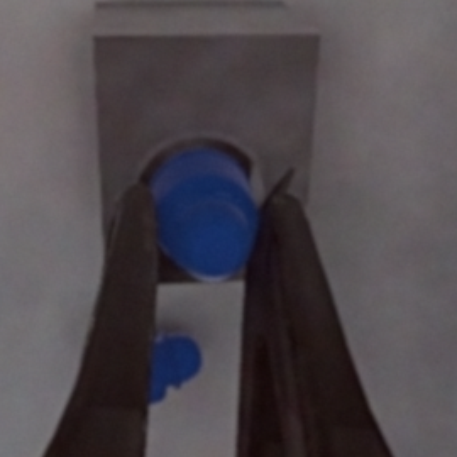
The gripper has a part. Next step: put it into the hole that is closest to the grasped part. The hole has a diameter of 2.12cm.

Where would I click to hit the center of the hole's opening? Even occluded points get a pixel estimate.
(199, 198)
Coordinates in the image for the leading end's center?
(199, 198)
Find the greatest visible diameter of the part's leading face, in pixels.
104 px
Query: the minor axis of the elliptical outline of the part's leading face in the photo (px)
95 px
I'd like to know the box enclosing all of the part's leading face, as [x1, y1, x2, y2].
[147, 149, 250, 245]
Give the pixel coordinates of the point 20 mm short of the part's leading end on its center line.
(216, 255)
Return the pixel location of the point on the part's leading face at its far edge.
(211, 243)
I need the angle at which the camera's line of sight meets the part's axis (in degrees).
23°
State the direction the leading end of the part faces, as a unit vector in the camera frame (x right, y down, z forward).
[-0.12, -0.41, 0.90]
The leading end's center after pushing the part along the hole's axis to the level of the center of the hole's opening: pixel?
(197, 188)
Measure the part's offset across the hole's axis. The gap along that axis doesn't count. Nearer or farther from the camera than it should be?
nearer
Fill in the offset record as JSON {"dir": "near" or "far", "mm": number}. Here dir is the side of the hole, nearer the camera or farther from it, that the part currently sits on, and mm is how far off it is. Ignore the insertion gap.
{"dir": "near", "mm": 1.9}
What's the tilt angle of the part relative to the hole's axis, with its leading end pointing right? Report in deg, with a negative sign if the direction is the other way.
-1
